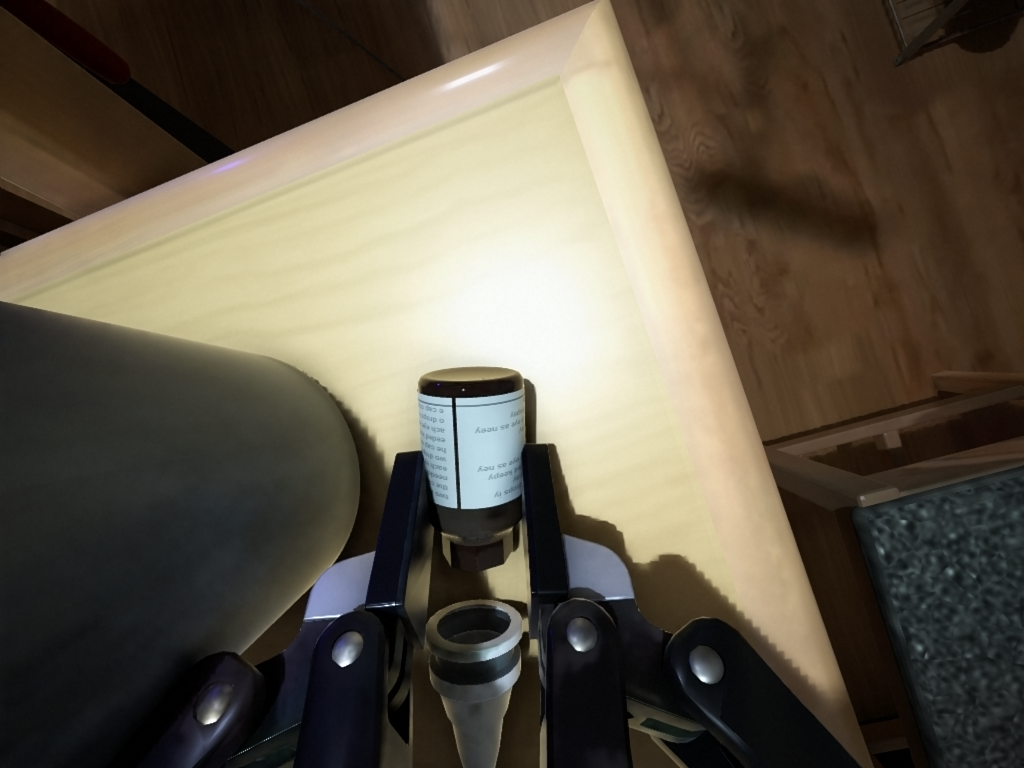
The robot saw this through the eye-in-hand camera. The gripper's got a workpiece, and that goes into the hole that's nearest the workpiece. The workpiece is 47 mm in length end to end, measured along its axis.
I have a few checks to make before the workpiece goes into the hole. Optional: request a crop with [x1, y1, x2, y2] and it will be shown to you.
[250, 290, 690, 730]
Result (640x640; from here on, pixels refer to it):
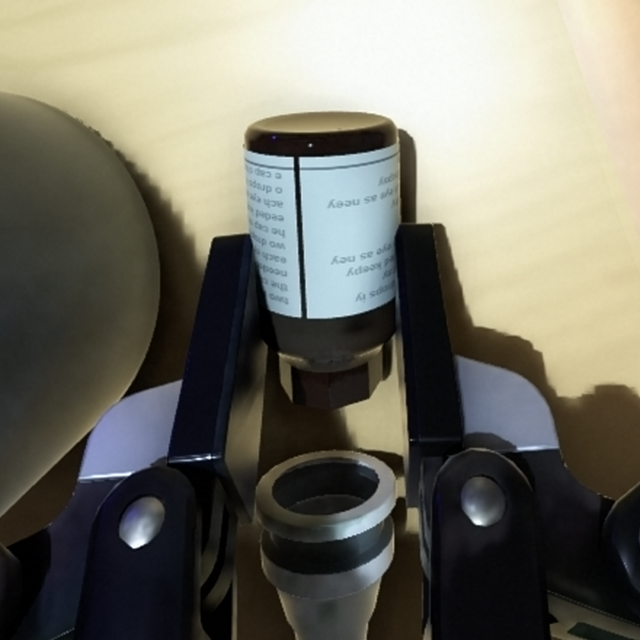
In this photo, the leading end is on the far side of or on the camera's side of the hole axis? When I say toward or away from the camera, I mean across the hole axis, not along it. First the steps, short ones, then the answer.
Leading end at [331, 379], hole at [325, 483]
Gap along the axis ≈ 17.0 mm
Pushed straight in, it lands at [335, 474]
Its miss has a component of 8.0 px away from the camera
Scale that way ≈ 2.98 px/mm
Offset = 8.0 / 2.98 = 2.7 mm
Answer: far side
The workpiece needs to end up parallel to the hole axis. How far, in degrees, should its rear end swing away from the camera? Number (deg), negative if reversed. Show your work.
If it were straight, the workpiece would be seen about 70° from end-on
It's seen about 59° from end-on
Its rear end leans 70 - 59 = 11° towards the camera, so its leading end points away from the camera
Answer: 11
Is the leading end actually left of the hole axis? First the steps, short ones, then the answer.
Leading end at [331, 379], hole at [325, 483]
Gap along the axis ≈ 17.0 mm
Pushed straight in, it lands at [335, 474]
Its miss has a component of 10.5 px right
Scale that way ≈ 5.67 px/mm
Offset = 10.5 / 5.67 = 1.9 mm
Answer: no
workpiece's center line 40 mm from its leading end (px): [322, 163]
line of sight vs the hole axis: 62 deg
